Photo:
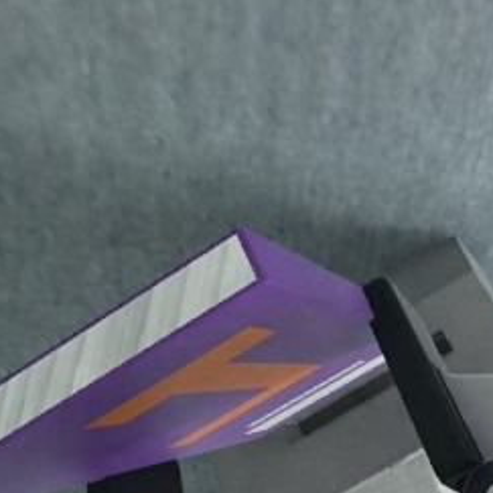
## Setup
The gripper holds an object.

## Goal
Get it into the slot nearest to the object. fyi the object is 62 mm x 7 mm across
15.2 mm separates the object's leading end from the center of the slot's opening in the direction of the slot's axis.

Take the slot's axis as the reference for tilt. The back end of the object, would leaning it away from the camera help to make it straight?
Yes

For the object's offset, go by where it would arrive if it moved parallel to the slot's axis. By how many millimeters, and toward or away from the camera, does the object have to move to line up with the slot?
3.7 mm toward the camera.

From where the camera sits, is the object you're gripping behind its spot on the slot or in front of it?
Behind

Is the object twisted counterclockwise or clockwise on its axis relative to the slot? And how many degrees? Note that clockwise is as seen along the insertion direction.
clockwise, 0.7°

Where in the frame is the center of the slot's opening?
[364, 387]

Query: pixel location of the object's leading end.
[339, 379]

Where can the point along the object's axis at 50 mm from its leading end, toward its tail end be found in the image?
[268, 382]

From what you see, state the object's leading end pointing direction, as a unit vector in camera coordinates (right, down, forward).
[0.29, 0.23, 0.93]

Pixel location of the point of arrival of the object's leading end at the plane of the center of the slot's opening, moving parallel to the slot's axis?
[354, 381]
